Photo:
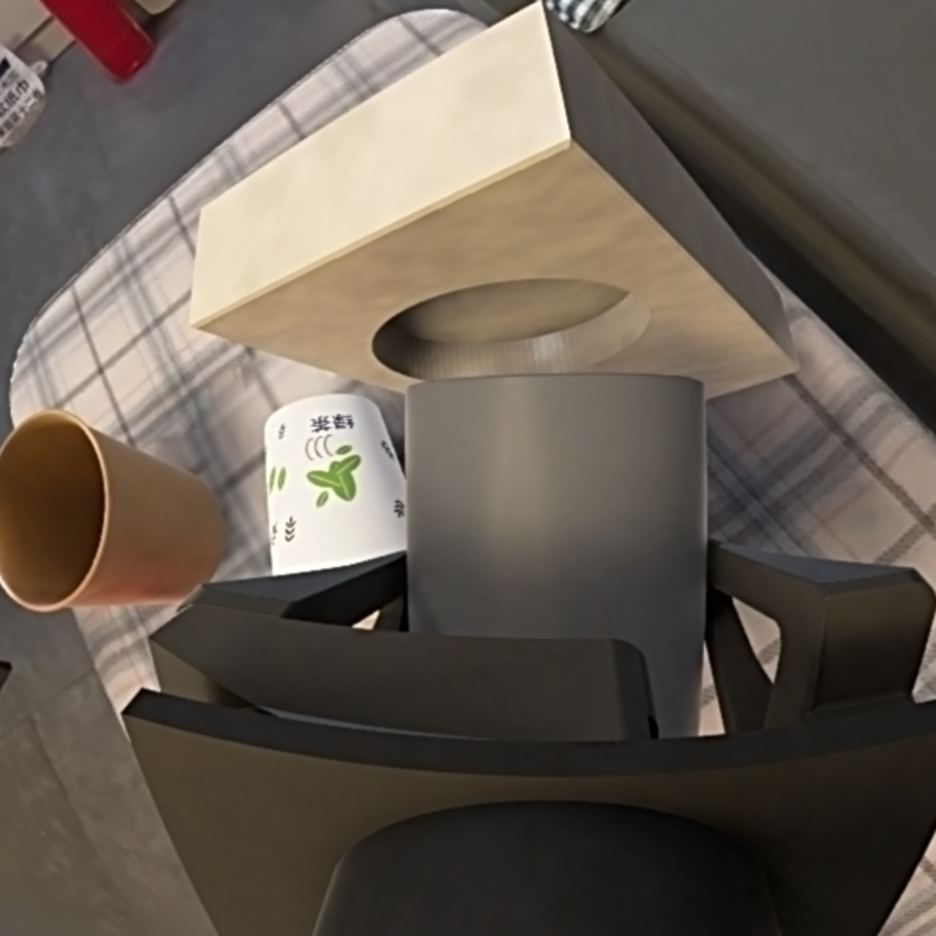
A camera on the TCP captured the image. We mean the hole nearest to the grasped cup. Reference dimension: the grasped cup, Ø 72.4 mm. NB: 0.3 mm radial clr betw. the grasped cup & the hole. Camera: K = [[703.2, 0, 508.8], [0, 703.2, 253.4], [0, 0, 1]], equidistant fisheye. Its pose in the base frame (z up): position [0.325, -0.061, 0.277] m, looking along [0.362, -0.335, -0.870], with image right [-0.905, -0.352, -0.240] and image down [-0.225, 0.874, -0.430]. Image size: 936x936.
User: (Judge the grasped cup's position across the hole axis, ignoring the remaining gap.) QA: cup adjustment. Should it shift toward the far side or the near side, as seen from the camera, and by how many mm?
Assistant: Far side, 7.1 mm

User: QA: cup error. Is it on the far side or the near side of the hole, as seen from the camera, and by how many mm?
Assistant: Near side, 7.1 mm

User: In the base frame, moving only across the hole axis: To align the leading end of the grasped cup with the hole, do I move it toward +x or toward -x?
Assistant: +x

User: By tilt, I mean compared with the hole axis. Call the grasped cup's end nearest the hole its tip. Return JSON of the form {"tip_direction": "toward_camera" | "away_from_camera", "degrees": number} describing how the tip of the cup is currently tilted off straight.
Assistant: {"tip_direction": "toward_camera", "degrees": 11}

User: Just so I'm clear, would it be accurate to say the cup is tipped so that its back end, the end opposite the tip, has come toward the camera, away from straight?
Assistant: No

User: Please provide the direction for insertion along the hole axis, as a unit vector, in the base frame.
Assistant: [0.47, -0.88, 0.00]

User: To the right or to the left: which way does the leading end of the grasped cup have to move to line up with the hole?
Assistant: Left

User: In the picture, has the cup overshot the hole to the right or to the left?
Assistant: It has overshot to the right.

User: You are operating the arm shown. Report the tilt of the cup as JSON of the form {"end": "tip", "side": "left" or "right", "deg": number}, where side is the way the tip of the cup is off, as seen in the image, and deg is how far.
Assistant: {"end": "tip", "side": "right", "deg": 7}

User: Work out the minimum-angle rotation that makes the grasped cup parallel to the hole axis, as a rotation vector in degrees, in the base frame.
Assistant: [8, 4, 9]

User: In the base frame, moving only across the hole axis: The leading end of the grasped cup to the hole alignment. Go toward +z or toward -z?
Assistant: -z

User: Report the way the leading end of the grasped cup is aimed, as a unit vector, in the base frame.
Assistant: [0.32, -0.93, 0.17]
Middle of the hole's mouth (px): (511, 340)
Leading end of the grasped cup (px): (554, 390)
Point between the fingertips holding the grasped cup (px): (556, 571)
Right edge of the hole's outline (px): (648, 321)
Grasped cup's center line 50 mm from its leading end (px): (556, 593)
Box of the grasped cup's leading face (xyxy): [405, 372, 704, 402]
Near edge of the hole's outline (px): (500, 281)
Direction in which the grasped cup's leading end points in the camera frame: [-0.01, -0.96, 0.29]
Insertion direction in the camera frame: [-0.11, -0.88, 0.47]
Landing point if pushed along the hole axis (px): (545, 326)
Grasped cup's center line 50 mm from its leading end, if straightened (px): (583, 595)
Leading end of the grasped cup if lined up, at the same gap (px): (519, 403)
